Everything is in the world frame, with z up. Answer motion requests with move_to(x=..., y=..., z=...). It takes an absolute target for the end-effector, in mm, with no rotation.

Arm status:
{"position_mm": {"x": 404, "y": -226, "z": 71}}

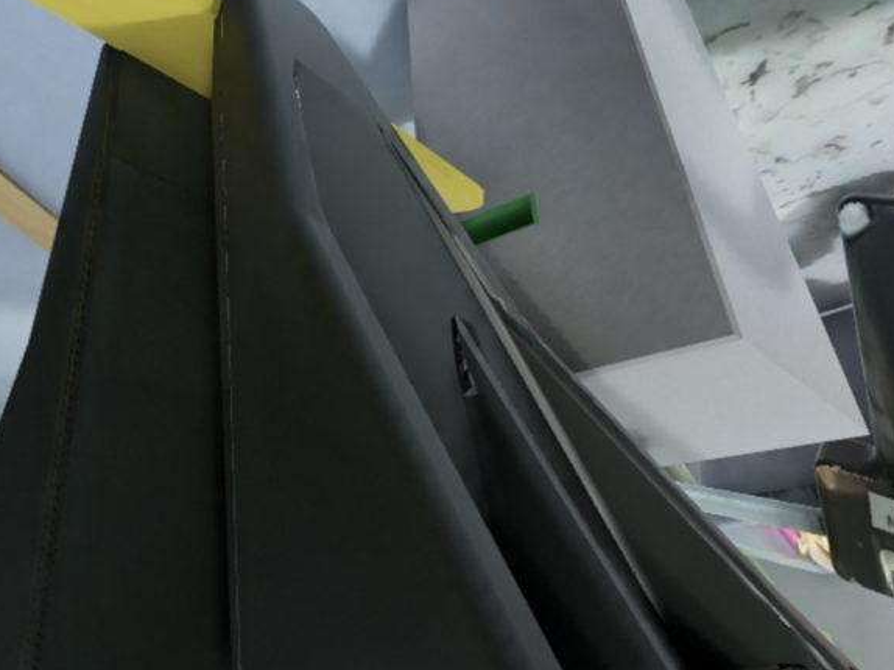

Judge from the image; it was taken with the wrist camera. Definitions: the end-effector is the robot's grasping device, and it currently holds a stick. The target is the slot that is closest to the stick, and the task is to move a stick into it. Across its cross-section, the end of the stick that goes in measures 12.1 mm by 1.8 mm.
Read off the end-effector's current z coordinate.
71

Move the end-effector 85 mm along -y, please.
move_to(x=404, y=-311, z=71)
